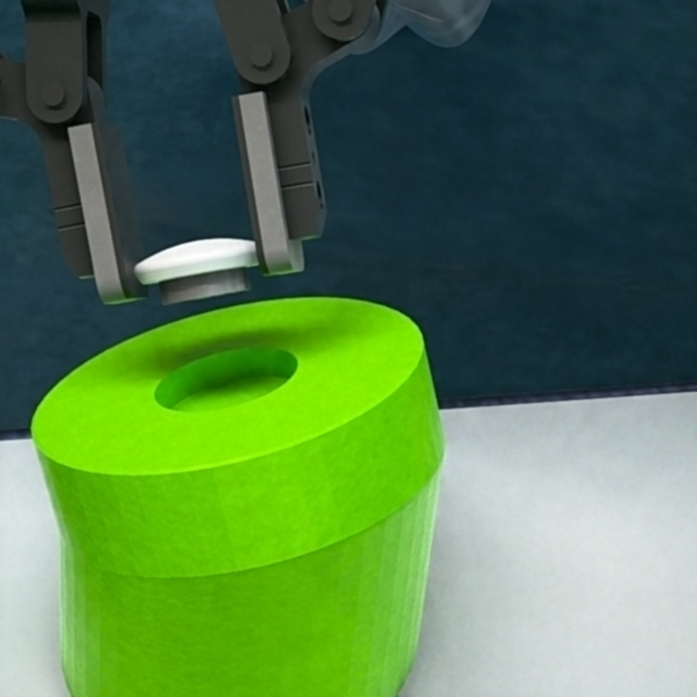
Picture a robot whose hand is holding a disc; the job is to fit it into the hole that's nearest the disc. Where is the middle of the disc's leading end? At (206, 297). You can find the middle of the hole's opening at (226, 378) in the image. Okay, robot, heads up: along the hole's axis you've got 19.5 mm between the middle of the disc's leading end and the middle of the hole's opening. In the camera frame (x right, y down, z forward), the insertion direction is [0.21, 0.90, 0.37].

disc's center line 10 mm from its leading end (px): (198, 250)
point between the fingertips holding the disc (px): (199, 253)
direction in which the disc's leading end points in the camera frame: [0.17, 0.98, 0.02]
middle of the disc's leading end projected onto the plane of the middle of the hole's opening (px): (227, 379)
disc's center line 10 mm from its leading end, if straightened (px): (195, 254)
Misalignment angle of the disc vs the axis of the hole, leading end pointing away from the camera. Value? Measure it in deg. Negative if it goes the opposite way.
-21
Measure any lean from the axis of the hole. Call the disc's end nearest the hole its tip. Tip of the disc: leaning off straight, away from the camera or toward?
Toward
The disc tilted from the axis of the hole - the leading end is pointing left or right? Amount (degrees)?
left, 4°
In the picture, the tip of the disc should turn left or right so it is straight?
right
